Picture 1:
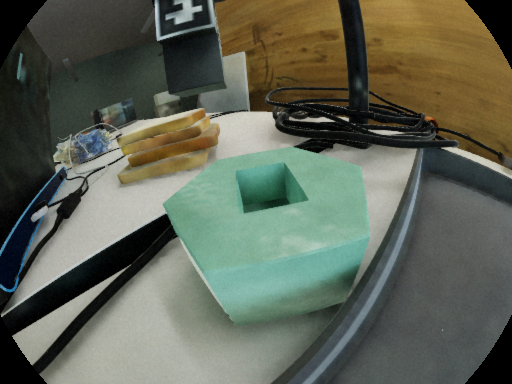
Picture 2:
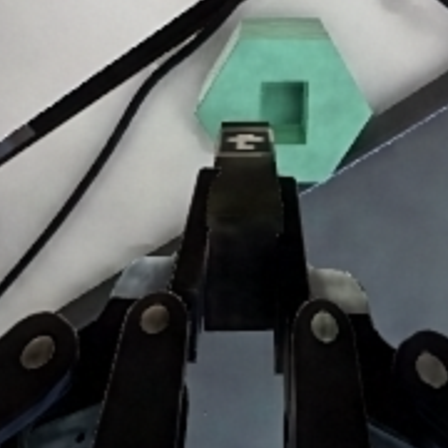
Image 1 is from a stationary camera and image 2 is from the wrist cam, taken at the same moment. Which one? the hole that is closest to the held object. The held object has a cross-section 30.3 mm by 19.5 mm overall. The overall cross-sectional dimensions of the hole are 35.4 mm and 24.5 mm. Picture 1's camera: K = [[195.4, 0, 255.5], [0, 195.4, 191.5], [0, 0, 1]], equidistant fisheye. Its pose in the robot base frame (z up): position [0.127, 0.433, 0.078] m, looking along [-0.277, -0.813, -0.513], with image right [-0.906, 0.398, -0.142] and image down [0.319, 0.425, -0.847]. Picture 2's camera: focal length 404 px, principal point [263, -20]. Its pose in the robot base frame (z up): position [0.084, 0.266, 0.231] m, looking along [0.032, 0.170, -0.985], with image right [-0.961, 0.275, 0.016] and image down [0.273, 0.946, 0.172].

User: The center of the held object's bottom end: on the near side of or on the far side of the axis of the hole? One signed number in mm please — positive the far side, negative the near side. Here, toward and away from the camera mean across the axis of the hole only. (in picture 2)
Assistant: -9
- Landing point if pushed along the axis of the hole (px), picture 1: [221, 182]

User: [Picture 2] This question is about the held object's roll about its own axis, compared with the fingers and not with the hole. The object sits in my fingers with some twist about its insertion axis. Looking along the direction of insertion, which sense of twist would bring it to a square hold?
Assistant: Clockwise

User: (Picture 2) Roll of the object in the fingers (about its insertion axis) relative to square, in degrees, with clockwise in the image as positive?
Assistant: -2.6°

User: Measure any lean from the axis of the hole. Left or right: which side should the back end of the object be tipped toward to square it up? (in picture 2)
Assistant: Left

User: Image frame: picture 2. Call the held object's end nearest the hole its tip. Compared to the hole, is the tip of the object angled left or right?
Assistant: Left.
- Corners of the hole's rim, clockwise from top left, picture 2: [260, 81], [308, 81], [306, 145], [259, 145]
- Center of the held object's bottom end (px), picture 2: [245, 144]
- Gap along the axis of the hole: 40 mm
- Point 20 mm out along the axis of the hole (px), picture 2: [286, 135]

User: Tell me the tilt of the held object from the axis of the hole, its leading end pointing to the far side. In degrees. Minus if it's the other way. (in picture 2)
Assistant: 6.3
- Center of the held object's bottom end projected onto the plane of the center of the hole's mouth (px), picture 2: [247, 99]
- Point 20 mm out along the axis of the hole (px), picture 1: [259, 135]
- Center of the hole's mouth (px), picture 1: [266, 183]
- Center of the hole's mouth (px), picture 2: [283, 113]
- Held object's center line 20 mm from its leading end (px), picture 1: [194, 43]
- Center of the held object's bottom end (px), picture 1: [200, 90]
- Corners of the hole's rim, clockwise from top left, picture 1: [235, 171], [284, 162], [309, 200], [238, 214]

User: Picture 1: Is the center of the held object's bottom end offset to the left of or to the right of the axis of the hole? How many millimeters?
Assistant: 18 mm left

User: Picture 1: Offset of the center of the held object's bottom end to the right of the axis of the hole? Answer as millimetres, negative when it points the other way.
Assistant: -18
